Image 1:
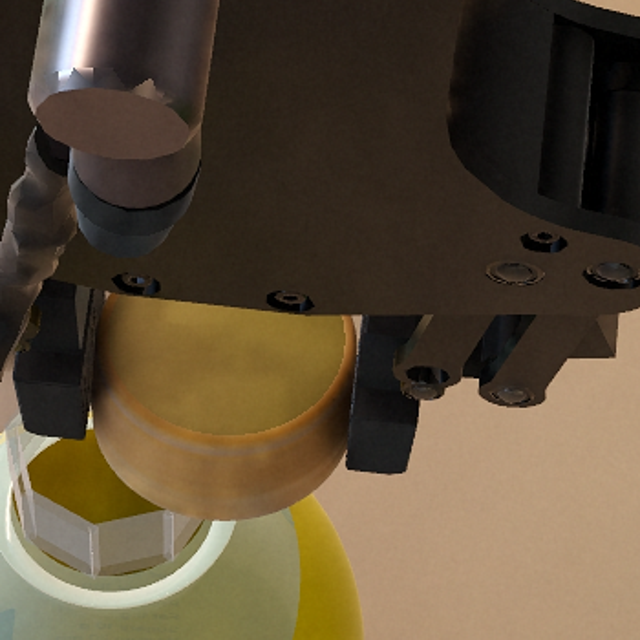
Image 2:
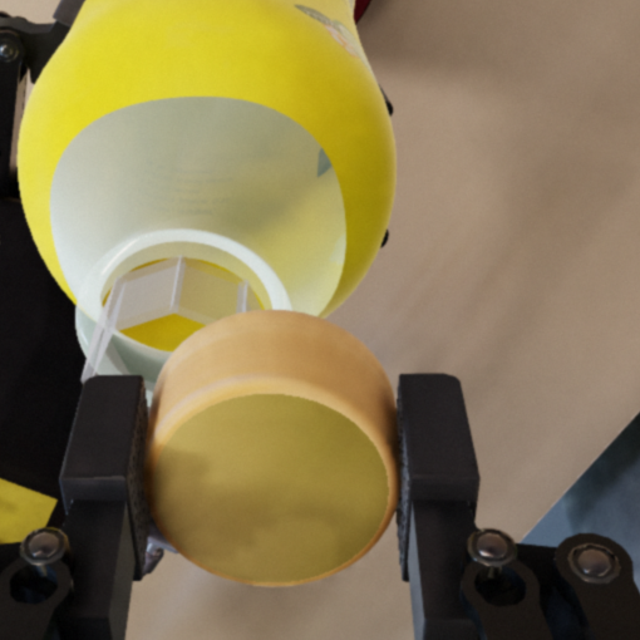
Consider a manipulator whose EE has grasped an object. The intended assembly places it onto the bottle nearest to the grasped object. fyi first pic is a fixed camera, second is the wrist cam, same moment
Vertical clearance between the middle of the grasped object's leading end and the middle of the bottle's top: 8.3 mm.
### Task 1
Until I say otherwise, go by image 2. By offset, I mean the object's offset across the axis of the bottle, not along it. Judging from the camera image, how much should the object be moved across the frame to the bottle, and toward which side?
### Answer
13.2 mm toward the left
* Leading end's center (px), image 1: [223, 410]
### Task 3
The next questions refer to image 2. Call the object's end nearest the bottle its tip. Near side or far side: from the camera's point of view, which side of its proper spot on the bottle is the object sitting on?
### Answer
Near side
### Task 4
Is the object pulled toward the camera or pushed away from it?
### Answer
pulled
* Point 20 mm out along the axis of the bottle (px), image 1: [109, 361]
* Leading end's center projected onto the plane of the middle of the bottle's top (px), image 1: [222, 442]
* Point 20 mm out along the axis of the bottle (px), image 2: [162, 483]
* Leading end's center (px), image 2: [273, 414]
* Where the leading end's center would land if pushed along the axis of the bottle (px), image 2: [274, 375]
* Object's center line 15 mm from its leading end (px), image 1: [226, 341]
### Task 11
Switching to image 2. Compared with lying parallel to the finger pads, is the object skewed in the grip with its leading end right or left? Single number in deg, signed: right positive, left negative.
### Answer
0
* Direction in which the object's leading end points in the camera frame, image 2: [0.04, -0.46, 0.89]
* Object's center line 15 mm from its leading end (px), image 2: [270, 485]
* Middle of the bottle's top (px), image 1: [111, 439]
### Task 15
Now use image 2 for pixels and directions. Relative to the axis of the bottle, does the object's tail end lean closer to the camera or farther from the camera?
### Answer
Closer
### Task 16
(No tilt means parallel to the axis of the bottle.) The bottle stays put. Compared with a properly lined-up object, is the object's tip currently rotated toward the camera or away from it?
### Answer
The tip is rotated 5° away from the camera.
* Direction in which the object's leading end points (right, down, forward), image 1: [-0.12, 0.56, 0.82]
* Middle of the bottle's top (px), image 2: [176, 383]
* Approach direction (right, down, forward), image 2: [0.04, -0.53, 0.85]
